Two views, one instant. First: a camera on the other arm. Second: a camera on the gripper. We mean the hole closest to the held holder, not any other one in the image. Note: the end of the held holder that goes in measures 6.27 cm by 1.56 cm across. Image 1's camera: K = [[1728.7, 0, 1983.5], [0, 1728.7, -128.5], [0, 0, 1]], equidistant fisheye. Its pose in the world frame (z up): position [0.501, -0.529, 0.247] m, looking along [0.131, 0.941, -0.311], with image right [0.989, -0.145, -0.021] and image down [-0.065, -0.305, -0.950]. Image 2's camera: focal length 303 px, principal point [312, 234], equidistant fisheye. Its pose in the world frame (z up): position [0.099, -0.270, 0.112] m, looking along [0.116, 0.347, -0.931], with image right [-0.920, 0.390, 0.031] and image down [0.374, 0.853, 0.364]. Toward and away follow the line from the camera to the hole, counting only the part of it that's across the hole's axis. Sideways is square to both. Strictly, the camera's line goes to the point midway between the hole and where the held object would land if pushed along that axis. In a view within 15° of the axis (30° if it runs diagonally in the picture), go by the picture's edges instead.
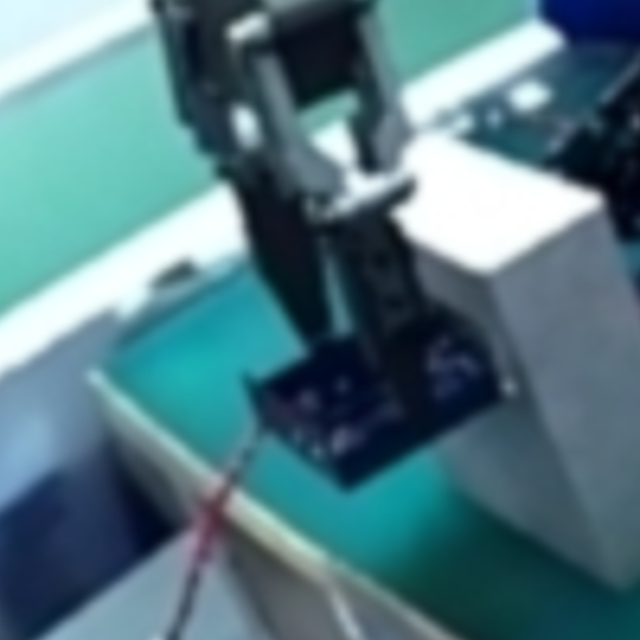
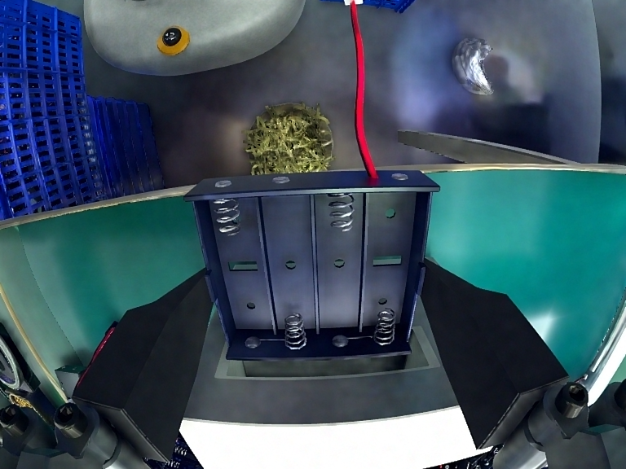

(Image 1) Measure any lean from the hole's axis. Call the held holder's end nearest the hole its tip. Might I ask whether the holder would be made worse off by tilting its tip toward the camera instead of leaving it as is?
No
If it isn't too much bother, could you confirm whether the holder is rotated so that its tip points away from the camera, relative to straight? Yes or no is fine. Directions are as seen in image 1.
Yes
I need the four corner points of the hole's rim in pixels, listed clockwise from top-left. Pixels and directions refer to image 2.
[236, 336], [412, 328], [429, 365], [225, 376]
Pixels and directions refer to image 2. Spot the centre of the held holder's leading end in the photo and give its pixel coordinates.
[318, 345]
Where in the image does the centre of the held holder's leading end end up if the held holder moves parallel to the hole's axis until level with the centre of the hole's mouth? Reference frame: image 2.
[318, 350]
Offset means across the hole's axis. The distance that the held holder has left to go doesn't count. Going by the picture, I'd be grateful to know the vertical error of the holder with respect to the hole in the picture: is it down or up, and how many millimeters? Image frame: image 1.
Down, 3.3 mm
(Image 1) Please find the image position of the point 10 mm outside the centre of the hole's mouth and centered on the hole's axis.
[420, 346]
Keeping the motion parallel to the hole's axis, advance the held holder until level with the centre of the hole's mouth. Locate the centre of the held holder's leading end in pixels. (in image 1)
[453, 339]
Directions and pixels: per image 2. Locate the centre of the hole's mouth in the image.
[327, 354]
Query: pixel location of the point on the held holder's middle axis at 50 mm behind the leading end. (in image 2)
[312, 210]
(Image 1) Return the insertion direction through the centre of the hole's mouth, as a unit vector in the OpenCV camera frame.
[0.22, -0.31, 0.92]
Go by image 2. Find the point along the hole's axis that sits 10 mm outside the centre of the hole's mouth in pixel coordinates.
[327, 332]
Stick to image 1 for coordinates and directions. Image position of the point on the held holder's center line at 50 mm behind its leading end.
[312, 418]
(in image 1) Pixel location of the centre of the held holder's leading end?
[448, 343]
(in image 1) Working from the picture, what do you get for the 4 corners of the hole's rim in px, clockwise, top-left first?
[386, 271], [486, 325], [513, 392], [410, 334]
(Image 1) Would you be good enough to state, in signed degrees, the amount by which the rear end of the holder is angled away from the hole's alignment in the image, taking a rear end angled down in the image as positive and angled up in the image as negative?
-4°
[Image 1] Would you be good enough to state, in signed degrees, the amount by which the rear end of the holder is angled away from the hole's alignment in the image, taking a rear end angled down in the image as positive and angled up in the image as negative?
-4°
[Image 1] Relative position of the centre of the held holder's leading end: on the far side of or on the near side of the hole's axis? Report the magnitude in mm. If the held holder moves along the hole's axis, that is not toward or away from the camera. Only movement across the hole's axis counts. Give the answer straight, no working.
near side, 1.9 mm
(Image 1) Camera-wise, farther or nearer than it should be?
Nearer
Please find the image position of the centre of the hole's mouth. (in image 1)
[446, 330]
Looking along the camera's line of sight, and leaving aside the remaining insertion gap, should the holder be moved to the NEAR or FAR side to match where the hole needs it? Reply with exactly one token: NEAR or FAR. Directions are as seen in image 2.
NEAR
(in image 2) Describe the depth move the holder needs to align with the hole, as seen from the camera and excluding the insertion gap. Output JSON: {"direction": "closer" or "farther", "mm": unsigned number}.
{"direction": "closer", "mm": 2.1}
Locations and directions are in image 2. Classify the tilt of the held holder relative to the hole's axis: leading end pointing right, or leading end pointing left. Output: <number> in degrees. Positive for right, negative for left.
1
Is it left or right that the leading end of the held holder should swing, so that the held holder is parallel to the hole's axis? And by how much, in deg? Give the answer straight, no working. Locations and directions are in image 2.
left, 1°
